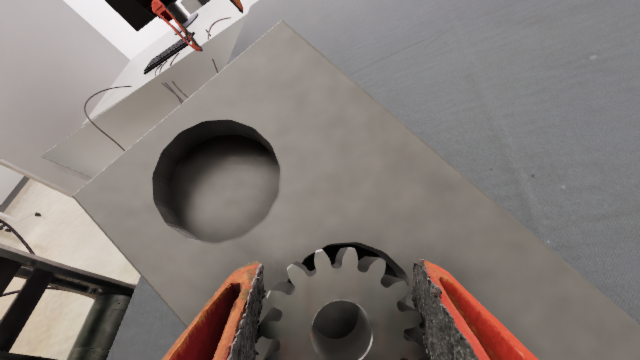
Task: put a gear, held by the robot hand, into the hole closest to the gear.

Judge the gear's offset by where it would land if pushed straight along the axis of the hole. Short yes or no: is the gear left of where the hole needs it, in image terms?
Yes

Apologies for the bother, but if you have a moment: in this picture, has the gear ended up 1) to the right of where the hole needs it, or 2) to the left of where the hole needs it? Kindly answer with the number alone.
2

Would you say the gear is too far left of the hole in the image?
Yes
